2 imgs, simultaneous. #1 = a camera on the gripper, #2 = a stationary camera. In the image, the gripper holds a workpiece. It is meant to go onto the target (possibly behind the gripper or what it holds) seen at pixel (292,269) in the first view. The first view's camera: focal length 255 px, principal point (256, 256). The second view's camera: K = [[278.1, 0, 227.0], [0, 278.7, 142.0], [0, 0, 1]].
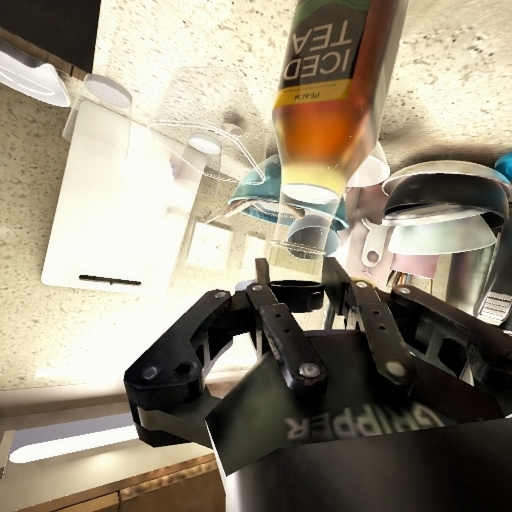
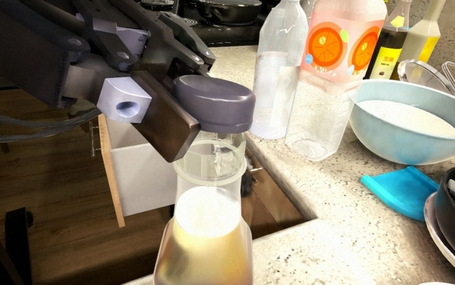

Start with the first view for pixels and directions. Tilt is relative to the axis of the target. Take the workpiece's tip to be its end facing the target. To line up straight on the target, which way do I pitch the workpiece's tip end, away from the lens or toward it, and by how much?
Away from the lens, 2.9°
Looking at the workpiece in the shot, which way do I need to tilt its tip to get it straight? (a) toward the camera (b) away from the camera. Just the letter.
b
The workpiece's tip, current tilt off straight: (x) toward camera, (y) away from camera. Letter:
x
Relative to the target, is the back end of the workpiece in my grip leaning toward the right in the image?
Yes
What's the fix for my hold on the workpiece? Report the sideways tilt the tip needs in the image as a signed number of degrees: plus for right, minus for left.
12.2°
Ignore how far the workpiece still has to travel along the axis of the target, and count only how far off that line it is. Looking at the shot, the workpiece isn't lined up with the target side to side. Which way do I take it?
Left
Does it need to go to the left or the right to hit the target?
left
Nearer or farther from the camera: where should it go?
farther
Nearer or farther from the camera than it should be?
nearer
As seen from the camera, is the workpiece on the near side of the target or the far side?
near
